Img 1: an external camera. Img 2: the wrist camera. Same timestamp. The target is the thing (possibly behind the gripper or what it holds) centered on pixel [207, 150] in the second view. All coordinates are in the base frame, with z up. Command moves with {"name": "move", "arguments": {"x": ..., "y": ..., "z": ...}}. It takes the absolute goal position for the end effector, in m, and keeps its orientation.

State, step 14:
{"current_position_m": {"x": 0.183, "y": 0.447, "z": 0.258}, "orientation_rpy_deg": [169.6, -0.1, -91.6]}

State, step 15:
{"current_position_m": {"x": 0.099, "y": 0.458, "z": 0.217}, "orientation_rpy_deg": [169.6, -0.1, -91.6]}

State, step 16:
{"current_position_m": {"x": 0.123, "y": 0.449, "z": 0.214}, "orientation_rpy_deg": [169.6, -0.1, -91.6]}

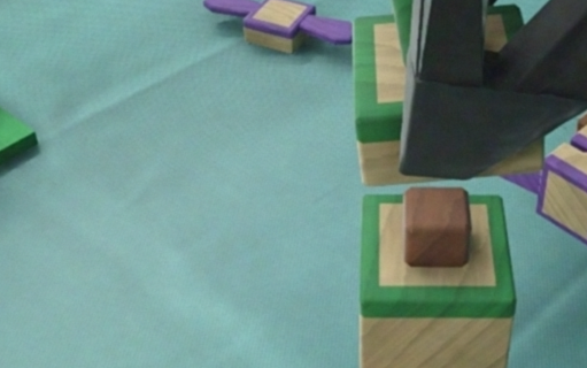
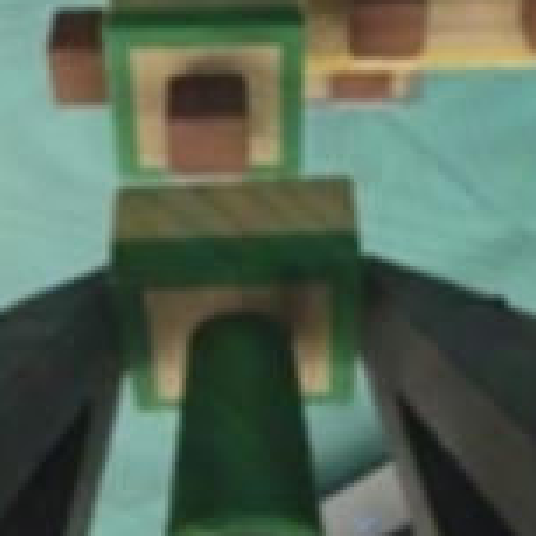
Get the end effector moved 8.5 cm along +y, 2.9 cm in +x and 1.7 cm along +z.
{"name": "move", "arguments": {"x": 0.152, "y": 0.534, "z": 0.231}}
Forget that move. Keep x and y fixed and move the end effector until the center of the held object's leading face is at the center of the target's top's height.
{"name": "move", "arguments": {"x": 0.123, "y": 0.449, "z": 0.190}}
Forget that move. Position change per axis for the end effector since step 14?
{"x": -0.060, "y": 0.002, "z": -0.044}
